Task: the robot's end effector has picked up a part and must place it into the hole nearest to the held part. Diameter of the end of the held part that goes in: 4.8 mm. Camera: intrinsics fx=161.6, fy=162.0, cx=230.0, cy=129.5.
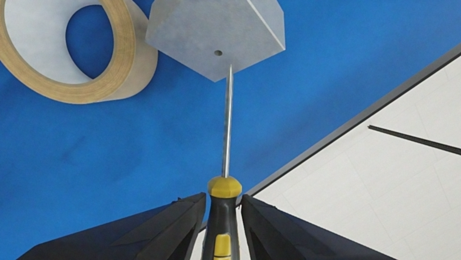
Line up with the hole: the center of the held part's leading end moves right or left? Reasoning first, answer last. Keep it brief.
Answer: Leading end at [230, 64], hole at [218, 53]
Gap along the axis ≈ 6.8 mm
Pushed straight in, it lands at [231, 56]
Its miss has a component of 13.0 px right
Scale that way ≈ 1.47 px/mm
Offset = 13.0 / 1.47 = 8.8 mm
Answer: left

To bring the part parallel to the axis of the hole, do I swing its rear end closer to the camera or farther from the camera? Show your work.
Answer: If it were straight, the part would be seen about 54° from end-on
It's seen about 66° from end-on
Its rear end leans 66 - 54 = 12° farther from the camera, so its leading end points closer to the camera
Answer: closer

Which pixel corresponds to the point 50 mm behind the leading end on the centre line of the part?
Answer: [226, 138]

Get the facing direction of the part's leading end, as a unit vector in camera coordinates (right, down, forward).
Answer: [0.06, -1.00, 0.03]

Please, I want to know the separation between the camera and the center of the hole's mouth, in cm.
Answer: 12.1 cm

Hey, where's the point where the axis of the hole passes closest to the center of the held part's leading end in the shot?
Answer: [217, 62]
